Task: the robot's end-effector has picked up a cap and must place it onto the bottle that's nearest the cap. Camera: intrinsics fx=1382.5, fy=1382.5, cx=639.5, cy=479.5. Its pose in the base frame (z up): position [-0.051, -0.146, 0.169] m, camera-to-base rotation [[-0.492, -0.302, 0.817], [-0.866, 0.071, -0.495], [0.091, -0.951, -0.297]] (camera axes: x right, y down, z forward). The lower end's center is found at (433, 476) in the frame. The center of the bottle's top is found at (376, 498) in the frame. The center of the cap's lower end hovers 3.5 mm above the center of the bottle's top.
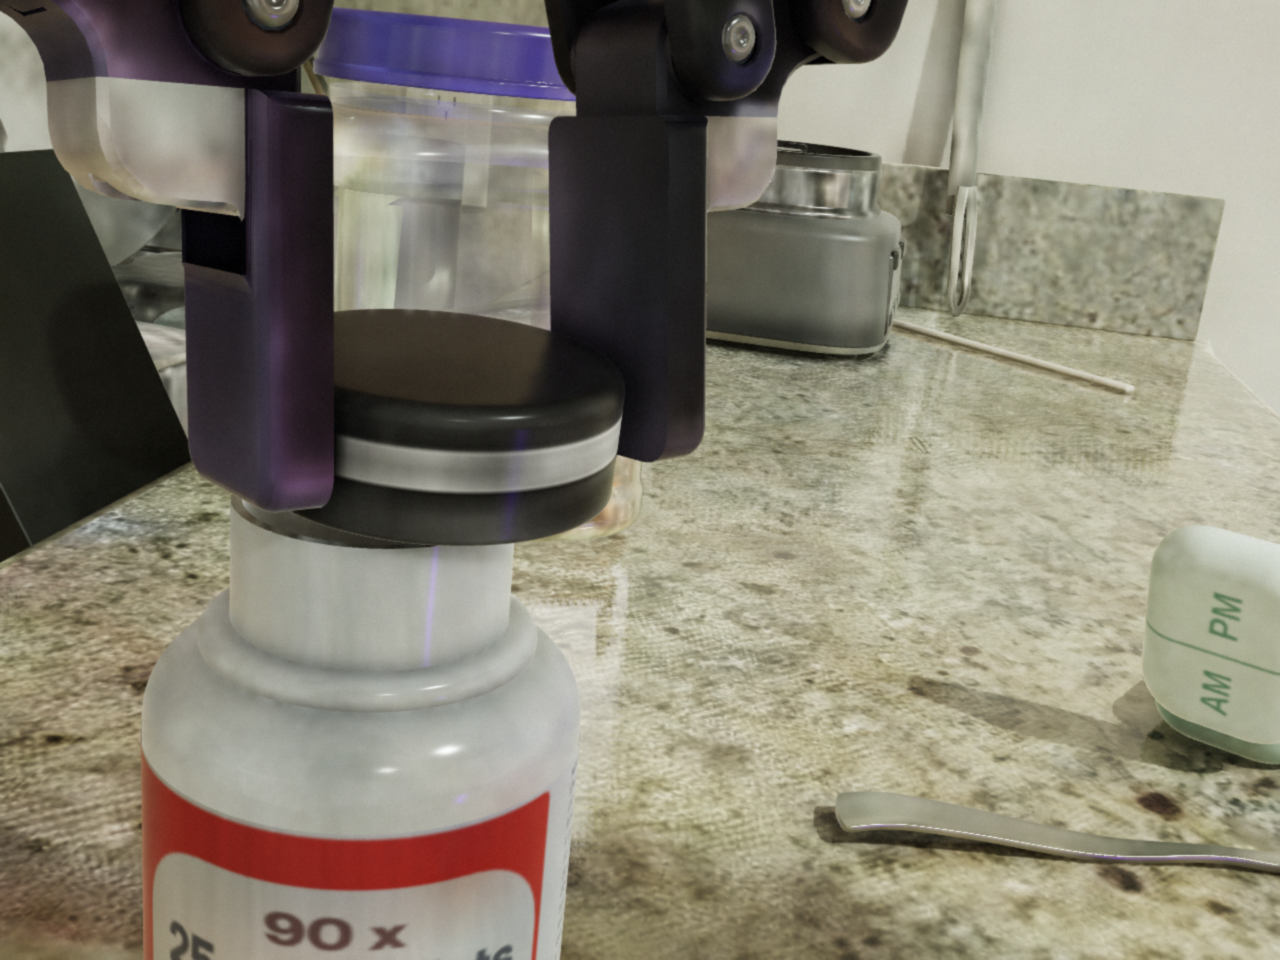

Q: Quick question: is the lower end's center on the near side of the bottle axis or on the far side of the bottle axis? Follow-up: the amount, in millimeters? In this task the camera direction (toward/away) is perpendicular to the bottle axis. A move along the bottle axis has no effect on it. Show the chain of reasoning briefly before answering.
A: Lower end at (433, 476), bottle at (376, 498)
Gap along the axis ≈ 3.5 mm
Pushed straight on, it lands at (432, 505)
Its miss has a component of 4.8 px to the near side
Scale that way ≈ 2.87 px/mm
Offset = 4.8 / 2.87 = 1.7 mm
Answer: 1.7 mm to the near side

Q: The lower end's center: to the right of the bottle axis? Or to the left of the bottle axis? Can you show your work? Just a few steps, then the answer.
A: Lower end at (433, 476), bottle at (376, 498)
Gap along the axis ≈ 3.5 mm
Pushed straight on, it lands at (432, 505)
Its miss has a component of 56.1 px right
Scale that way ≈ 9.01 px/mm
Offset = 56.1 / 9.01 = 6.2 mm
Answer: right

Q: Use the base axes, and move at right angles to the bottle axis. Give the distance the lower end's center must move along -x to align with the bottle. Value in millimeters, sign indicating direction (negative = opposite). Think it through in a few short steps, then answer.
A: Move right ≈ -6.2 mm, along [-0.36, -0.93, 0.00]
Move to the far side ≈ 1.7 mm, along [0.93, -0.36, 0.00]
x: -6.2 × -0.36 + 1.7 × 0.93 = 3.8 mm
Answer: -3.8

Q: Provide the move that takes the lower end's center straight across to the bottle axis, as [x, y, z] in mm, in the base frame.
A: [3.8, 5.2, 0.0]

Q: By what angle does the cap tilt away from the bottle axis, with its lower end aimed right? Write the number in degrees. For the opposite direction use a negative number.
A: -1

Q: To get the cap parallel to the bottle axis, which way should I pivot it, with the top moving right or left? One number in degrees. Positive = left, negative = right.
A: 1

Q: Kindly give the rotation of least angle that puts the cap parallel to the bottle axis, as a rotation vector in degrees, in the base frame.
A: [0, 3, 0]

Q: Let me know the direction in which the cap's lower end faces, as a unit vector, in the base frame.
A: [0.06, 0.01, -1.00]

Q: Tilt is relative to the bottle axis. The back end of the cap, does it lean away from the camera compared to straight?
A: No

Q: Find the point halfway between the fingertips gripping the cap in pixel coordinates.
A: (461, 474)

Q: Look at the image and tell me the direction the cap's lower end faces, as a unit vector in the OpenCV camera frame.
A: [-0.12, 0.93, 0.34]

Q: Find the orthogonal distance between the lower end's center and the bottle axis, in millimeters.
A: 6.4
